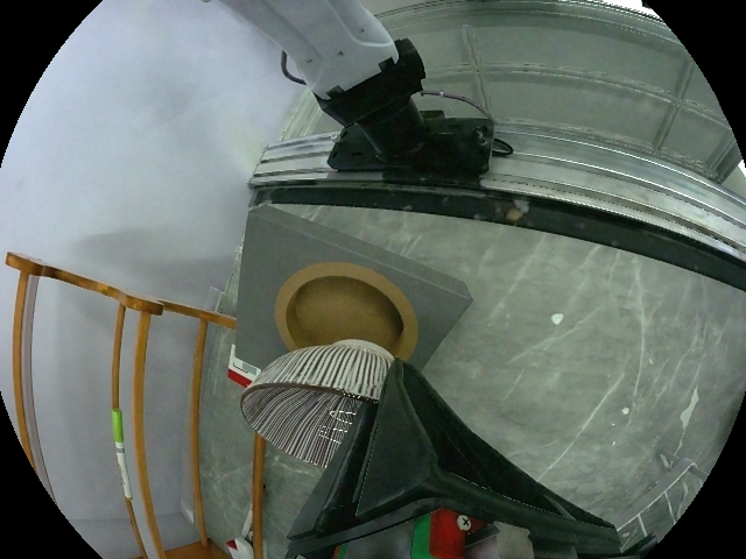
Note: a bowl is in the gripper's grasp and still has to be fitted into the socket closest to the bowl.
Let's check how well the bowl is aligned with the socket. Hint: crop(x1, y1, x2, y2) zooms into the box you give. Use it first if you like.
crop(170, 190, 480, 500)
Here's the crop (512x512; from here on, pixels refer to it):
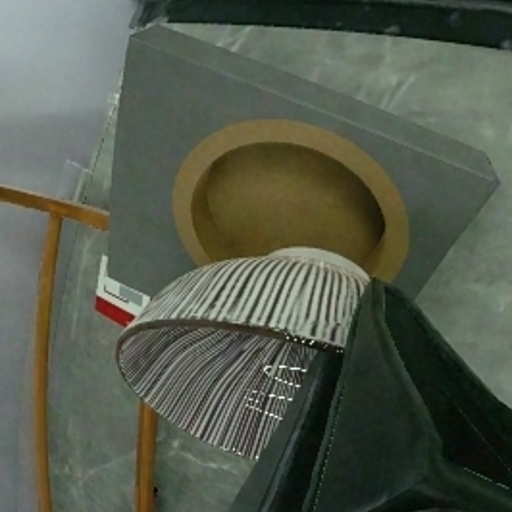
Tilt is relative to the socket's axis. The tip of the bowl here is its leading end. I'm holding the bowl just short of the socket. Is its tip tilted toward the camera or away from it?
Toward the camera.
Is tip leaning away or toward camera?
toward
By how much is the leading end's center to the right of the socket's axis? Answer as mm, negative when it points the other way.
+17.2
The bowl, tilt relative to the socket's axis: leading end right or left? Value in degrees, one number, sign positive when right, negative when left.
0
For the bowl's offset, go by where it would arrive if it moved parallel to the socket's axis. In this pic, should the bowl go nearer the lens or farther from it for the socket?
Nearer
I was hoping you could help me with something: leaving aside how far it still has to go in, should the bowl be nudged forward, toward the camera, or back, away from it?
forward
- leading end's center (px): x=314, y=289
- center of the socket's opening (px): x=284, y=233
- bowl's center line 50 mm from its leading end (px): x=285, y=400
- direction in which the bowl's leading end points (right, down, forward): [0.16, -0.53, 0.83]
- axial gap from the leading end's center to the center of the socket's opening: 2.9 mm
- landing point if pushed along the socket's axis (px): x=315, y=284
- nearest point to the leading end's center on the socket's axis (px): x=283, y=237
